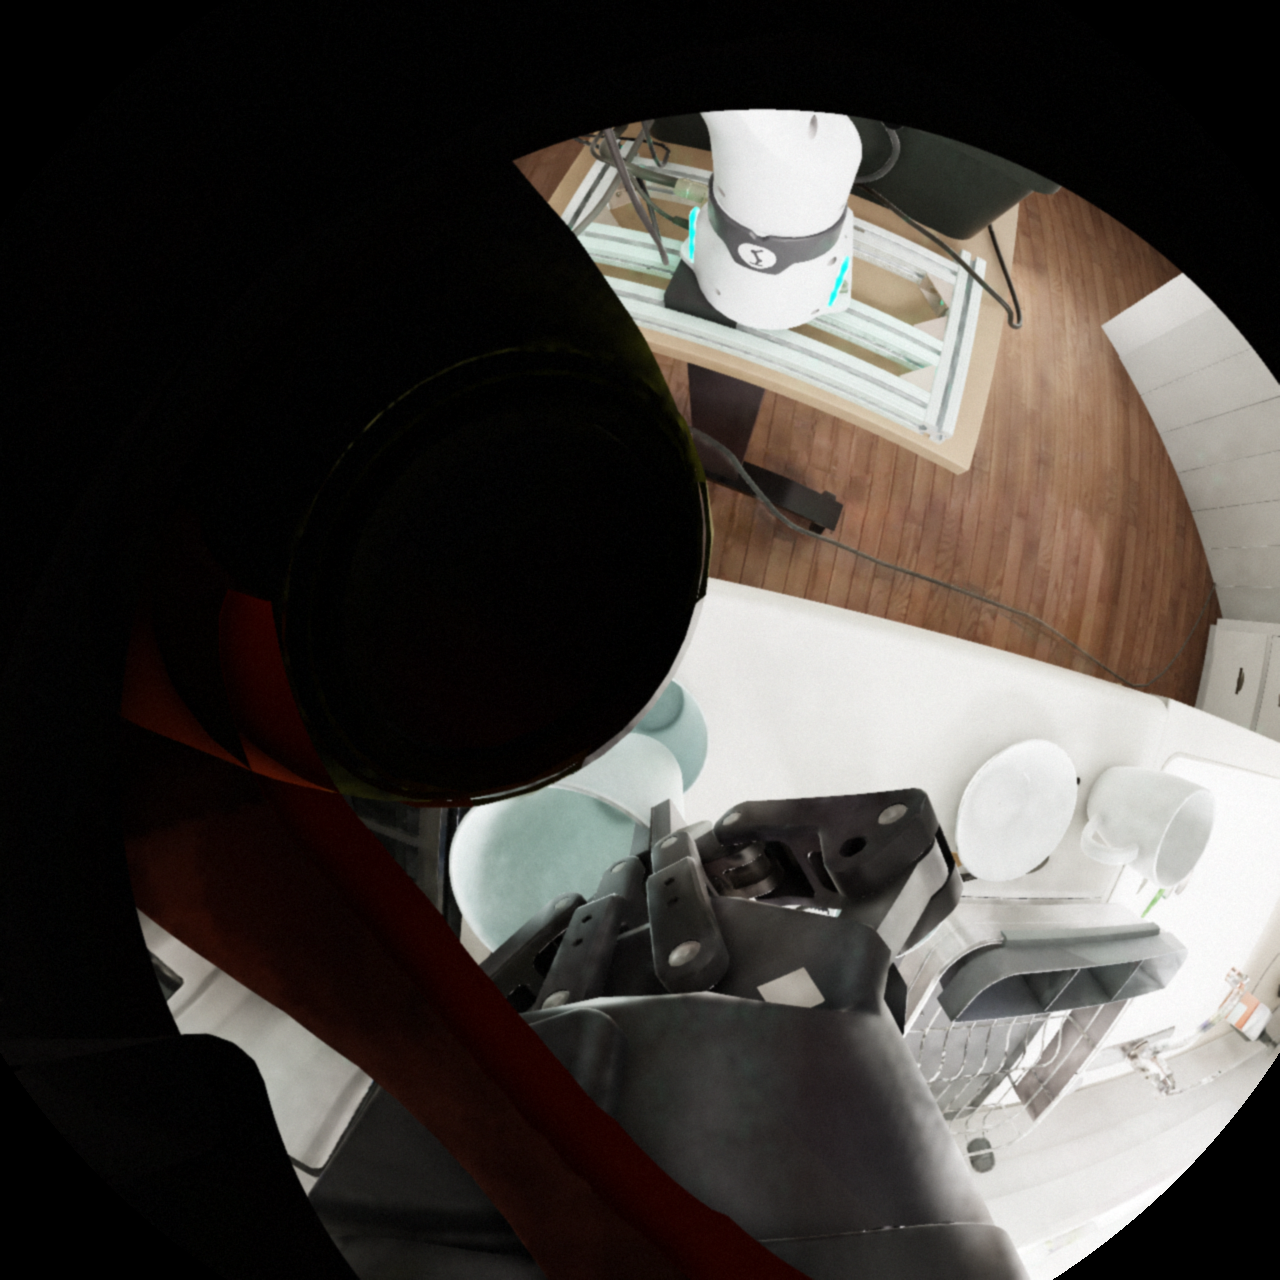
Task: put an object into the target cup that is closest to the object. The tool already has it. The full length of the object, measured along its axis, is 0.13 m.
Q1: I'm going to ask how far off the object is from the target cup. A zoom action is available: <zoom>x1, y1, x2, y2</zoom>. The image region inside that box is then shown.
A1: <zoom>470, 600, 800, 930</zoom>
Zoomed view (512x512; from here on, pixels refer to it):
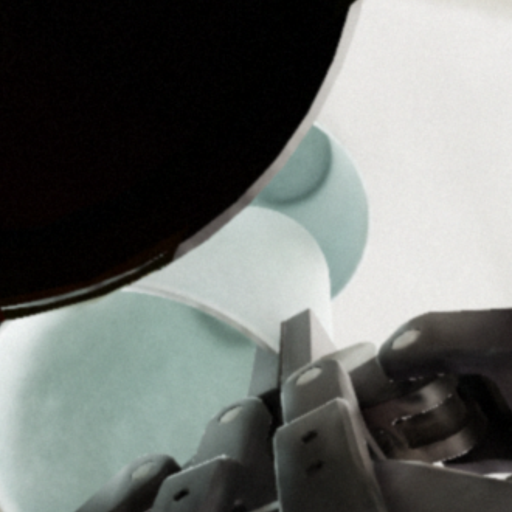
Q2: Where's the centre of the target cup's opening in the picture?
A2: (252, 220)
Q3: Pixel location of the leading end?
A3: (254, 278)
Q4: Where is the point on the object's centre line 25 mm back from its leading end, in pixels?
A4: (239, 302)
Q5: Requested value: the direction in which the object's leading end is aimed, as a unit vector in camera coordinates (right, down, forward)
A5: [0.18, -0.08, 0.98]
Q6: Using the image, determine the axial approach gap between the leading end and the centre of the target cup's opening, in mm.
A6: 8.0
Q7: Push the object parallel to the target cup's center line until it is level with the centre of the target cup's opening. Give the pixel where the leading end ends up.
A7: (256, 270)
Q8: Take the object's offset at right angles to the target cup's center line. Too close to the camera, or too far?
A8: Too far.
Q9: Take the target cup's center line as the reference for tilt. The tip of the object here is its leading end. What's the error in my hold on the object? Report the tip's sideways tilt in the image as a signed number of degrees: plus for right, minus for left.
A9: 5°
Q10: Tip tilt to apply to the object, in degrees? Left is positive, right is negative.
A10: +5°
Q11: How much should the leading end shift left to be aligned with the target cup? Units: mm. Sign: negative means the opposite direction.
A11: 8.1
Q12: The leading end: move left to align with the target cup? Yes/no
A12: yes
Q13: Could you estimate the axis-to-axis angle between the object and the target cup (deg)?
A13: 5
